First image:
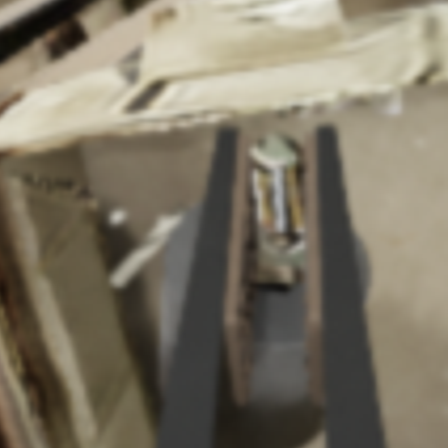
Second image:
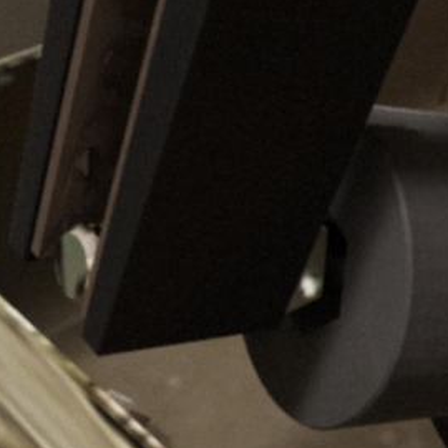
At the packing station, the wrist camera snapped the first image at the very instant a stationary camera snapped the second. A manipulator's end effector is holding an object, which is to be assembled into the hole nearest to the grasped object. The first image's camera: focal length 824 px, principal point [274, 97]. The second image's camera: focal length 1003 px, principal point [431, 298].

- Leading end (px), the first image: [284, 256]
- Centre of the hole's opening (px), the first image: [268, 258]
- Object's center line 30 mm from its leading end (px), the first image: [277, 158]
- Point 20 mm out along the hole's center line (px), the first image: [279, 193]
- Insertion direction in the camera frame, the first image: [-0.11, 0.79, 0.61]
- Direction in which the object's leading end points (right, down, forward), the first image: [0.05, 0.77, 0.64]
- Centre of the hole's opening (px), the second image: [309, 265]
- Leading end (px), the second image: [291, 251]
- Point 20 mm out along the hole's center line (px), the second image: [175, 266]
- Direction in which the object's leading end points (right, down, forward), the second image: [0.67, -0.08, 0.73]
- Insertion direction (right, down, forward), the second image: [0.78, -0.02, 0.62]
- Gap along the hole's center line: 0.001 m
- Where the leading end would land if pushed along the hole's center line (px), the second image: [299, 251]
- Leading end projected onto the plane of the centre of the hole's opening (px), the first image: [283, 260]
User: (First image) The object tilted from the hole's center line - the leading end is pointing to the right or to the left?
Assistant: Right
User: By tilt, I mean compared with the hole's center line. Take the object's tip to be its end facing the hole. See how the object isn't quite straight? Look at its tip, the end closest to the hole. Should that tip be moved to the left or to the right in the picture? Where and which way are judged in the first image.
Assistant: Left
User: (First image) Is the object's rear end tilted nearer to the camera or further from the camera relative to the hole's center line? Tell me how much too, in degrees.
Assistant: Nearer, 3°
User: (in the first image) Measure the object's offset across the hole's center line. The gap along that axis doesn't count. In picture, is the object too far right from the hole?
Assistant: Yes
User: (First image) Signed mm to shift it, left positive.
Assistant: 3 mm
